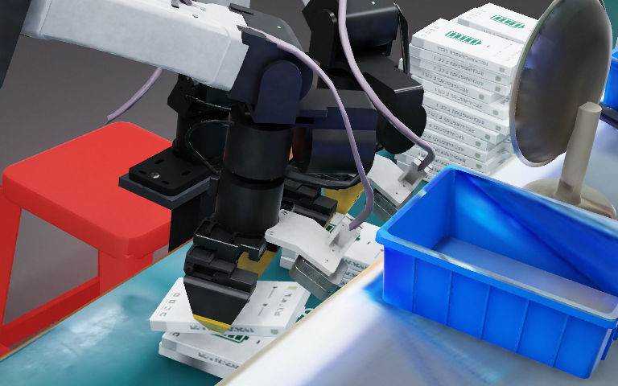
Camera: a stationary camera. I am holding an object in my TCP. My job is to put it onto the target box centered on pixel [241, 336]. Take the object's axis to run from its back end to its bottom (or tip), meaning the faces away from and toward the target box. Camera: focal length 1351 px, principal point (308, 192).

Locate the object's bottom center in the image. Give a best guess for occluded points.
(231, 312)
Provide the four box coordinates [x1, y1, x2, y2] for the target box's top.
[161, 296, 319, 379]
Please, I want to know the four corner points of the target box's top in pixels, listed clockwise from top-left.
(197, 296), (319, 336), (288, 379), (161, 336)
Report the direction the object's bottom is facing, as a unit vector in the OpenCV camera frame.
[0.11, 0.90, 0.43]
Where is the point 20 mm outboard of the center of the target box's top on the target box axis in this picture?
(243, 319)
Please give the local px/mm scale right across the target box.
1.0
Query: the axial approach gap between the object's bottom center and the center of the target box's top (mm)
45 mm
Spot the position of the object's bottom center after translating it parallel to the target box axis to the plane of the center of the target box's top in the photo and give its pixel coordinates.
(227, 351)
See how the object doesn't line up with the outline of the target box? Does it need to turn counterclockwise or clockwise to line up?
clockwise
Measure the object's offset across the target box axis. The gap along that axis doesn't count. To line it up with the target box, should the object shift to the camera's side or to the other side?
the other side
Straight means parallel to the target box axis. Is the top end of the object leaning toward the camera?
No
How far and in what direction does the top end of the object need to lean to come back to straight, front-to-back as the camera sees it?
3.7° toward the camera
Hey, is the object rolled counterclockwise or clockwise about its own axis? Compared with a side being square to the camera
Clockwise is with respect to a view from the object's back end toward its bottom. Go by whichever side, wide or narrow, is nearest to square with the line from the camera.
Clockwise
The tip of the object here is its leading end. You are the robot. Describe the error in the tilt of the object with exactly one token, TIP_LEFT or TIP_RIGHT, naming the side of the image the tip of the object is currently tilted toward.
TIP_RIGHT
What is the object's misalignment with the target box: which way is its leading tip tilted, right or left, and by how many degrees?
Right, 13.2 degrees
